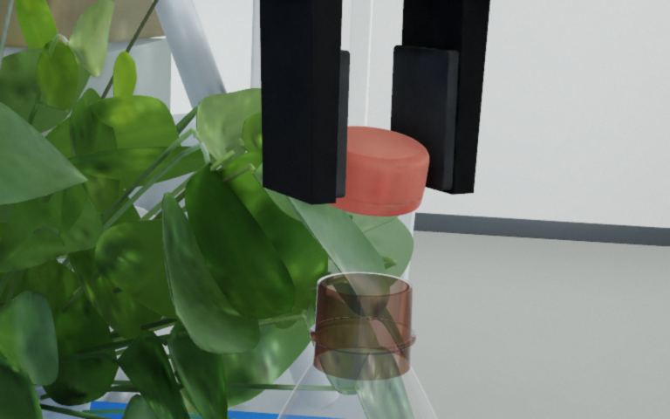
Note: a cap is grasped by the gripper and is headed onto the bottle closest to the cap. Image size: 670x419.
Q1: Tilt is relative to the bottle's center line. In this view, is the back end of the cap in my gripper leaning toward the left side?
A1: No
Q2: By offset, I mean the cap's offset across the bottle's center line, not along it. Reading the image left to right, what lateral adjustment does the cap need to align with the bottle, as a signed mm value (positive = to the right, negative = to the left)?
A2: +0.9 mm
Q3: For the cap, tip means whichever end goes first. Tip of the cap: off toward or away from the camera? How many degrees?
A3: Away, 10.0°
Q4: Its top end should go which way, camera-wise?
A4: Away from the camera.
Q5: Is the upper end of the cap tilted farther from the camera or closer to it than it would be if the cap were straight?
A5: closer
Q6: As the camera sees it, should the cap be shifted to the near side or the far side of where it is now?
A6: the near side
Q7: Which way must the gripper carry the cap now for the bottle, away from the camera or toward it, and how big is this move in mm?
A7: Toward the camera, 4.7 mm.
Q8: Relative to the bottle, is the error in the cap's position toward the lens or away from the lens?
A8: Away from the lens
